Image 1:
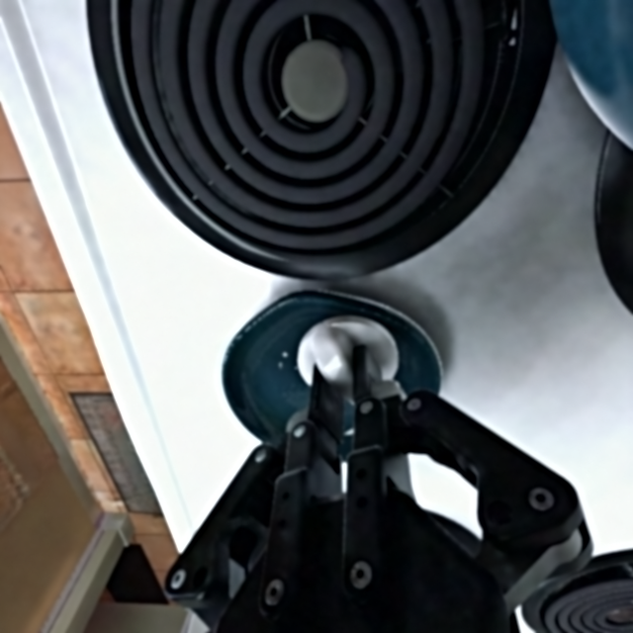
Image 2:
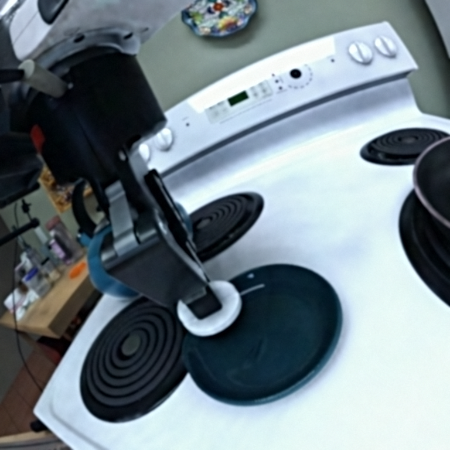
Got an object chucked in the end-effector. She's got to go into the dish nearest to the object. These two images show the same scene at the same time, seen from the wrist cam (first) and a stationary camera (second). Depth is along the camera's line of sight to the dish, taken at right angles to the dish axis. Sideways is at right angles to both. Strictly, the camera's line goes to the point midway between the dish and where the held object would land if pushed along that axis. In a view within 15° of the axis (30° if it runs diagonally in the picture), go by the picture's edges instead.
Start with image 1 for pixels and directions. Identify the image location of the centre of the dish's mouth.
[329, 391]
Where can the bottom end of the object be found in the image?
[347, 356]
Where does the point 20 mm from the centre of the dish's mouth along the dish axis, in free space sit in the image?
[328, 416]
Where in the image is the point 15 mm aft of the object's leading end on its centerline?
[348, 376]
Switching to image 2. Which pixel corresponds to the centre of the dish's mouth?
[253, 321]
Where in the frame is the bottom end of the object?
[212, 309]
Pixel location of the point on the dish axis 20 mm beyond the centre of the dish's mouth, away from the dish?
[242, 305]
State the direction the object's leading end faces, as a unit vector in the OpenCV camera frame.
[0.40, 0.82, 0.41]
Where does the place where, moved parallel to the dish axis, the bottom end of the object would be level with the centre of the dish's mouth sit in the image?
[218, 317]
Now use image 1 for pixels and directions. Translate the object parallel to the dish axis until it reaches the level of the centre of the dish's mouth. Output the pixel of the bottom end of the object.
[347, 345]
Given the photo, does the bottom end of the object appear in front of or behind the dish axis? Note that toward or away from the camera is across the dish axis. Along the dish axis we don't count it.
in front
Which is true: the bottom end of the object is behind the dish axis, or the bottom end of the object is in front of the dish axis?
in front
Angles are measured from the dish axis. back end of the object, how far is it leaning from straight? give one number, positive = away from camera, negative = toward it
+4°
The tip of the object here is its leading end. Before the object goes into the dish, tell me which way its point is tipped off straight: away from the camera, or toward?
Toward
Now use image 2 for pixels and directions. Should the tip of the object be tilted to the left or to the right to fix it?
The tip should be tilted to the right.
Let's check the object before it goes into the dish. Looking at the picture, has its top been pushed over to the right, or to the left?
Right
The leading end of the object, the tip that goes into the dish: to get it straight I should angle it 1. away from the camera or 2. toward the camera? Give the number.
2
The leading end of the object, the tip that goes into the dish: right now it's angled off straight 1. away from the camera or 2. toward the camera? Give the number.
1
